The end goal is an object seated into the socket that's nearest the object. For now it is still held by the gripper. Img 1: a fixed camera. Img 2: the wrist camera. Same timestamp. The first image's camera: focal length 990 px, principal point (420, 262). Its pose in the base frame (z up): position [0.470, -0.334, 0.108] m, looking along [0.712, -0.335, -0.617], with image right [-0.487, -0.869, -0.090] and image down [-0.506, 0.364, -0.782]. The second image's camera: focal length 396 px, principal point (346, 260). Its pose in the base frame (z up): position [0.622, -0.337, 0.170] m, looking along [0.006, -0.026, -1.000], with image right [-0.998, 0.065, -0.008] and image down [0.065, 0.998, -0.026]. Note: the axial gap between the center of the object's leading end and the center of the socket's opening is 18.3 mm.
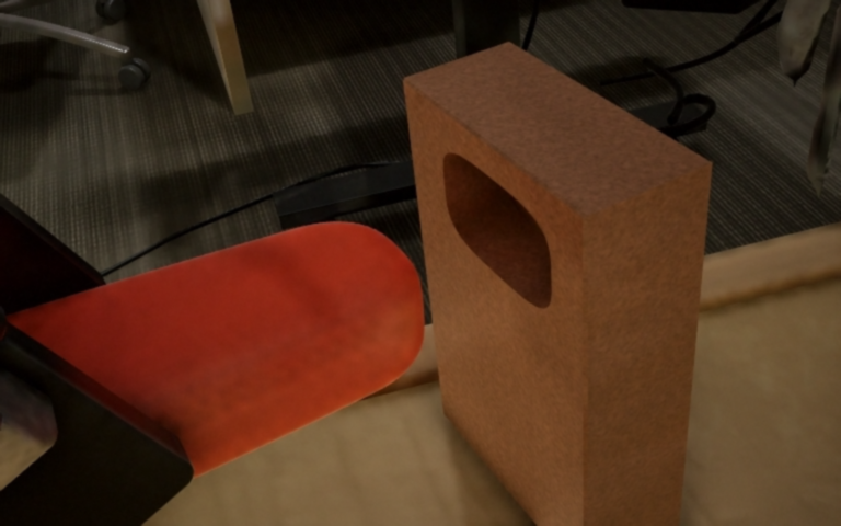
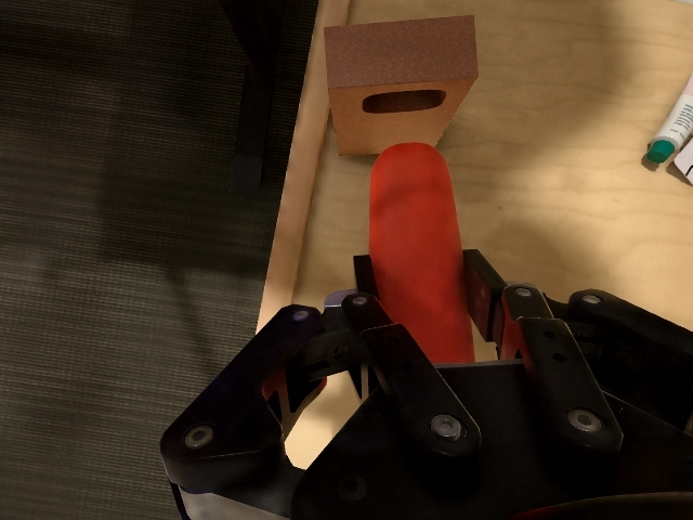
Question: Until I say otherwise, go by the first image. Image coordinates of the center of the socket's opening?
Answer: (494, 228)
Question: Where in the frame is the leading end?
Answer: (407, 279)
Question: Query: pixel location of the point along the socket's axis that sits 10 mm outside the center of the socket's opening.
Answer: (446, 248)
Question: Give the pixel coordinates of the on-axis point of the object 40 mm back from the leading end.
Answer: (188, 361)
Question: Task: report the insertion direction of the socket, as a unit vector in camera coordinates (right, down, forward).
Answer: [0.87, -0.36, 0.34]
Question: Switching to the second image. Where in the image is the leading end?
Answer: (406, 146)
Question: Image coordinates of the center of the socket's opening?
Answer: (403, 102)
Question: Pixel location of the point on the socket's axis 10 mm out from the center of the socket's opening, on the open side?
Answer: (404, 125)
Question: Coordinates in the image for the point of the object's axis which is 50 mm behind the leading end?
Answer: (414, 260)
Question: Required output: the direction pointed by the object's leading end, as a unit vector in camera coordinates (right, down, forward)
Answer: [-0.06, -1.00, 0.08]
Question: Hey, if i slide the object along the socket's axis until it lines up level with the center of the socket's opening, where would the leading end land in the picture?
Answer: (403, 104)
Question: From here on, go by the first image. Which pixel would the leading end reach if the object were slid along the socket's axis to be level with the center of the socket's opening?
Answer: (496, 241)
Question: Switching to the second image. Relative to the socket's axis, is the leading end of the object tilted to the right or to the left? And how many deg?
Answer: Left, 0.1 degrees
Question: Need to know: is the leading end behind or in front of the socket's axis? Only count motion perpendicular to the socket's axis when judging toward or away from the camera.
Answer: Behind
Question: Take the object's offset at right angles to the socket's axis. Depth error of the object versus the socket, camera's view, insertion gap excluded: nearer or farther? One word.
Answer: farther
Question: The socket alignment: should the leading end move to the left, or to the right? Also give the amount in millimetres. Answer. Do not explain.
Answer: Left, 0.1 mm
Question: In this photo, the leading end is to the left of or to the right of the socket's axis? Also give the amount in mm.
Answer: Right, 0.1 mm
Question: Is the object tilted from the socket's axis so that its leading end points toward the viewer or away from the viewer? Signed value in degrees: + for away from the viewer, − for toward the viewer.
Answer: 2.9
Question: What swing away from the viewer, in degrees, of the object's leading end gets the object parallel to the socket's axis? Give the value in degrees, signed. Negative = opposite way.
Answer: -2.9
